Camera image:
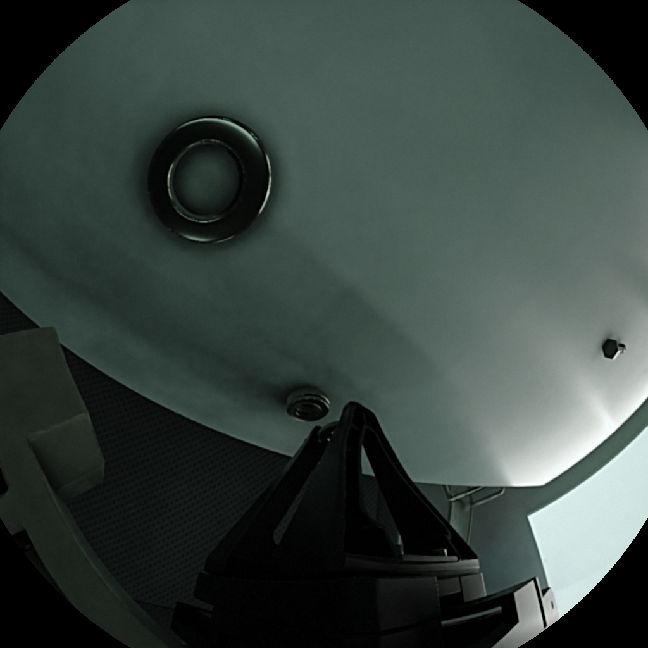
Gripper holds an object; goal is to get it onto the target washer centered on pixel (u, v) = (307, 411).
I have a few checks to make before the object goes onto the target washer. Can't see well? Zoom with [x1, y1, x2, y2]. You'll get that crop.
[260, 320, 430, 490]
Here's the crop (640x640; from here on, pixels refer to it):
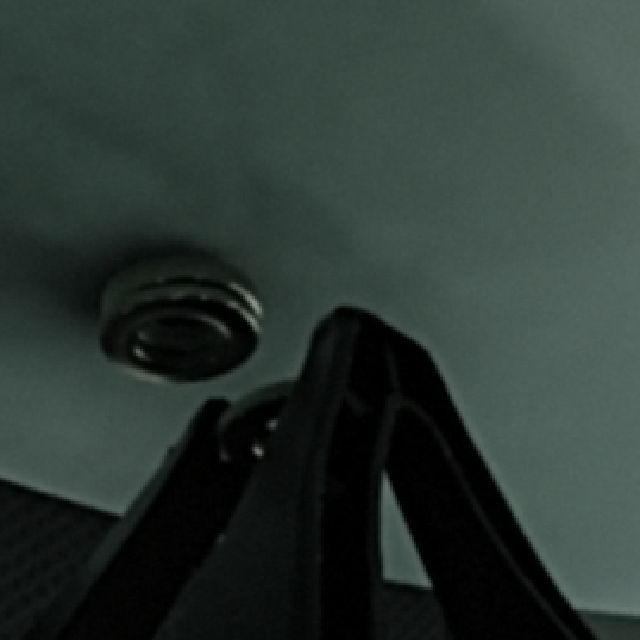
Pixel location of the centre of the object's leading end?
(301, 424)
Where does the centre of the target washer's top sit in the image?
(180, 343)
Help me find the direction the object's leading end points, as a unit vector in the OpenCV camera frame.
[-0.09, -0.56, 0.82]
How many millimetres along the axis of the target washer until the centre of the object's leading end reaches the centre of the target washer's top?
13 mm
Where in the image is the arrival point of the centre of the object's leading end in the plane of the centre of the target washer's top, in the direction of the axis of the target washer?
(289, 330)
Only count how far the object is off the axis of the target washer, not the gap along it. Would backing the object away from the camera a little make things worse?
No
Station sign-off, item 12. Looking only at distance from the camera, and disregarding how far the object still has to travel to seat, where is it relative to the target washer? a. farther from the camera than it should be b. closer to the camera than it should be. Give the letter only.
b
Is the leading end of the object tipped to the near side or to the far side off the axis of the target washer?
far side
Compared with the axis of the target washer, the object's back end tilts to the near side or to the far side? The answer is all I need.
near side
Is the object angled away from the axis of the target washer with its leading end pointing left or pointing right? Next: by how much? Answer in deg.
1 degree left
